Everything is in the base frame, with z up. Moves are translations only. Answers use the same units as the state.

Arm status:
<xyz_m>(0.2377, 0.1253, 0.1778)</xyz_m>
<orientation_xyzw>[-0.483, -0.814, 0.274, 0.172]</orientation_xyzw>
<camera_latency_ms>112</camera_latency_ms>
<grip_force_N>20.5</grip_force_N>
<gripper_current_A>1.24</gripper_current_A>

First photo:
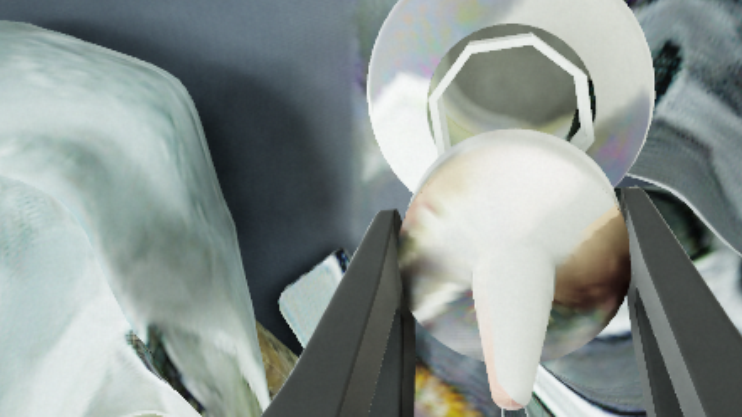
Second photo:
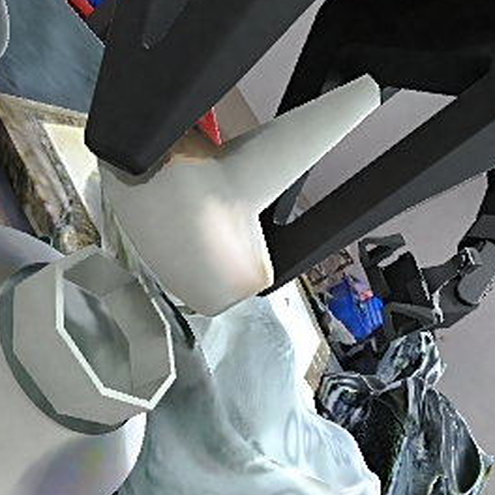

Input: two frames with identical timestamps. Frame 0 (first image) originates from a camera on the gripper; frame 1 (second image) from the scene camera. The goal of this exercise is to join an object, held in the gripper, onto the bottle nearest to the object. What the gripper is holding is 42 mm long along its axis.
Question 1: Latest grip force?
20.5 N
